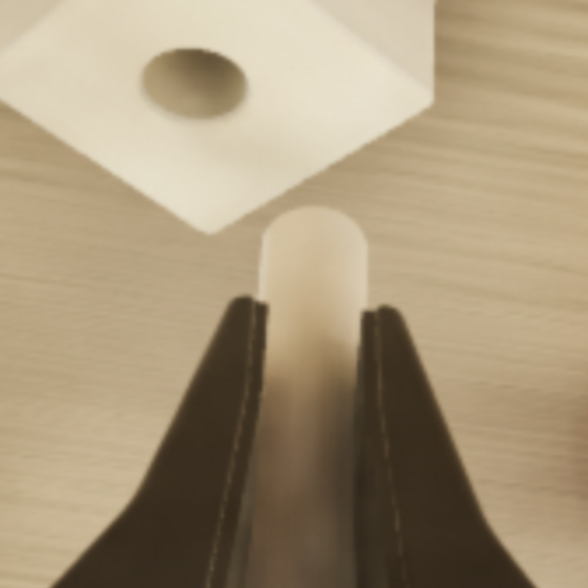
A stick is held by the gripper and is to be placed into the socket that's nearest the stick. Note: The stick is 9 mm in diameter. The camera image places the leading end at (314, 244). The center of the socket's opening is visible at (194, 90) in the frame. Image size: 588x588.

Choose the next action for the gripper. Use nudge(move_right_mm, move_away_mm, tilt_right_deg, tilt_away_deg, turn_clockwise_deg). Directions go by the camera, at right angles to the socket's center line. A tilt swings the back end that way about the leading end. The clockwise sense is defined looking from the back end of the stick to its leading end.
nudge(-11.7, -7.3, 0, 11, 0)

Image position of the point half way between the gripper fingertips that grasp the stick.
(316, 368)

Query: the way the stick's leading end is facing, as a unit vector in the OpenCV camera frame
[0.09, -0.61, 0.79]

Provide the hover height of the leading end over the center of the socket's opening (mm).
10

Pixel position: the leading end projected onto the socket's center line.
(182, 176)

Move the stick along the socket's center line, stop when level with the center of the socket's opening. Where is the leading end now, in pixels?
(320, 158)
